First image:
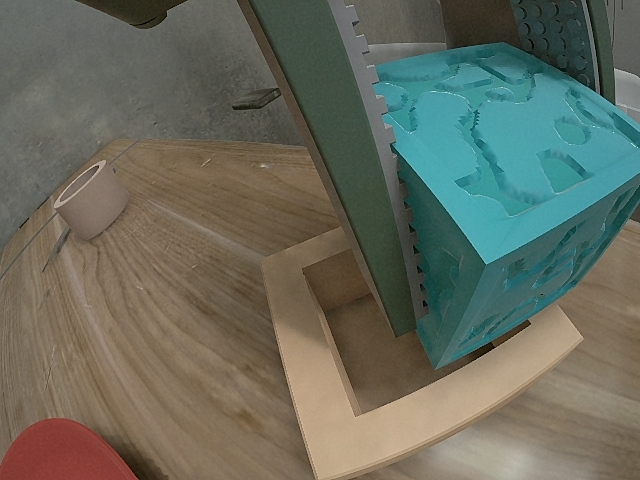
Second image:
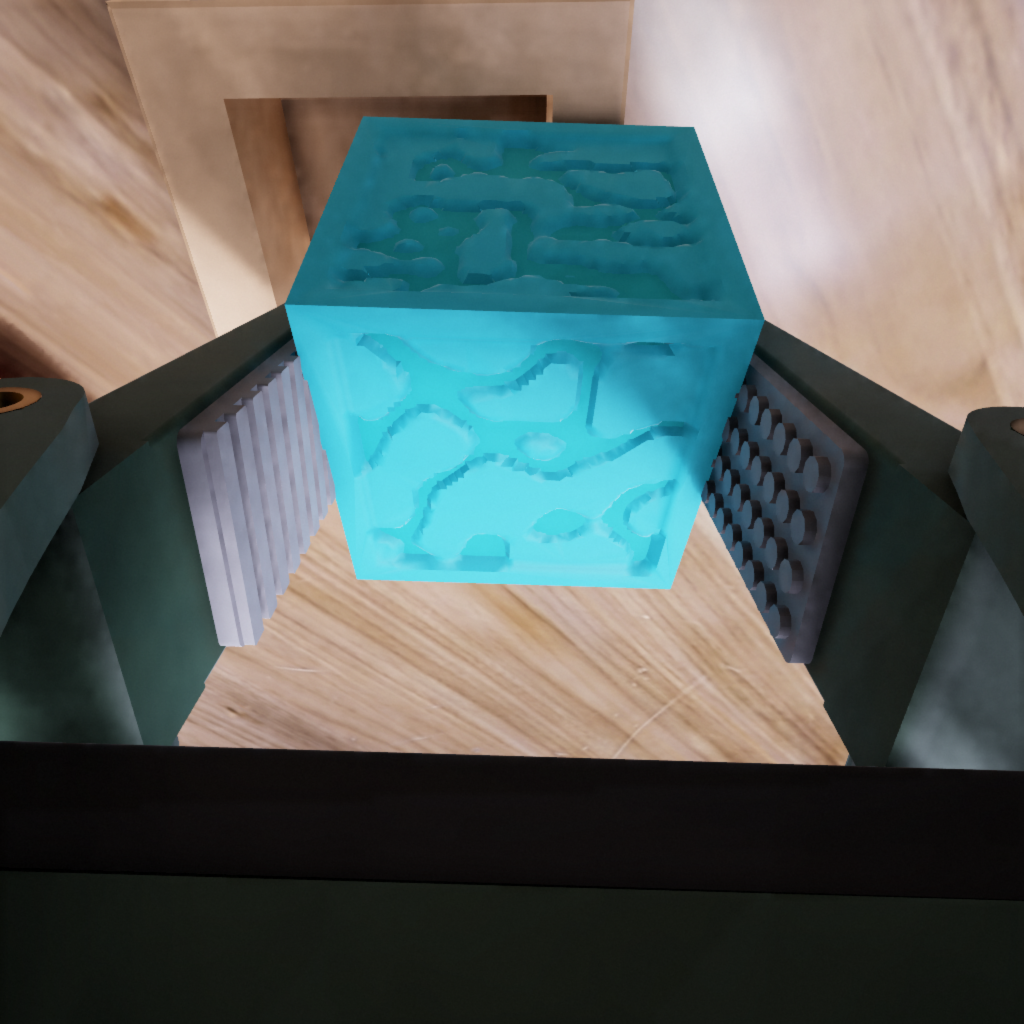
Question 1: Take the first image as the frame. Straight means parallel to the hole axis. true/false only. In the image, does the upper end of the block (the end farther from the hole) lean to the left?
false

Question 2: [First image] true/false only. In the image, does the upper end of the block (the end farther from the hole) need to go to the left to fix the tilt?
true

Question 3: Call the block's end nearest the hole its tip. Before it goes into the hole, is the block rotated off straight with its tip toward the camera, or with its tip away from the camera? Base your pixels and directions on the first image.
It's rotated with its tip away from the camera.

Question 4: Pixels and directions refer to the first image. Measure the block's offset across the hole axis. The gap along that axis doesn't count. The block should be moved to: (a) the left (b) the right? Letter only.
a

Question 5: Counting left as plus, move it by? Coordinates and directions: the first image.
18 mm

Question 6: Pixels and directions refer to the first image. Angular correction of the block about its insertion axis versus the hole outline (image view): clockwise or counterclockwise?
counterclockwise

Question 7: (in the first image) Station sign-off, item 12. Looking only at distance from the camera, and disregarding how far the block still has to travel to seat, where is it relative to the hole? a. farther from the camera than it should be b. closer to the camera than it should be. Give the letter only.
a

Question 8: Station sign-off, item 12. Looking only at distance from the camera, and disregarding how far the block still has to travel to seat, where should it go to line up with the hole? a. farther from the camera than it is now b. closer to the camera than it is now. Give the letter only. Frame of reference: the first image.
b

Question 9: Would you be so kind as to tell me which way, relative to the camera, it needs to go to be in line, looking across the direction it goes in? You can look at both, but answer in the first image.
Toward the camera
